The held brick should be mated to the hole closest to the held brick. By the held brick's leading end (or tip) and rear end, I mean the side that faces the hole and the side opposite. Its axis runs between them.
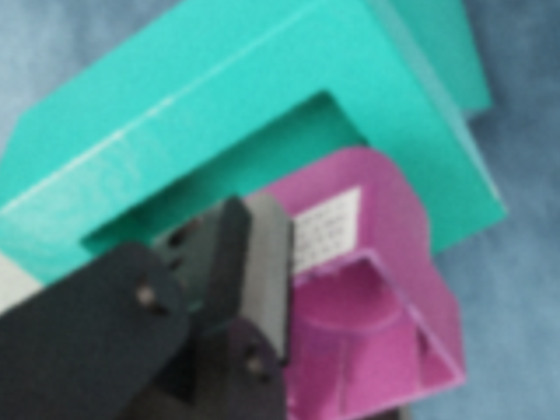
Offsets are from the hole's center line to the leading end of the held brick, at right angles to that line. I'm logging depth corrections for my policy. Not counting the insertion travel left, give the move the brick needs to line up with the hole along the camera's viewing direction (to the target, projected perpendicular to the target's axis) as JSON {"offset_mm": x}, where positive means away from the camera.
{"offset_mm": -2}

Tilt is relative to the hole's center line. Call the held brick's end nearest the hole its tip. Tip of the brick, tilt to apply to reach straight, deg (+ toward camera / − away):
3°

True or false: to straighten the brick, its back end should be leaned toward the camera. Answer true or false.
false

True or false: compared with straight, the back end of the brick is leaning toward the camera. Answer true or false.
true

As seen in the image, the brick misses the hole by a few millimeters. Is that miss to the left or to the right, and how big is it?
To the right, 9 mm

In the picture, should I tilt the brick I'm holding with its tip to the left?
Yes

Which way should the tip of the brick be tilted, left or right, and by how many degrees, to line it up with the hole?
Left, 10 degrees

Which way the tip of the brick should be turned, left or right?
It should be turned to the left.
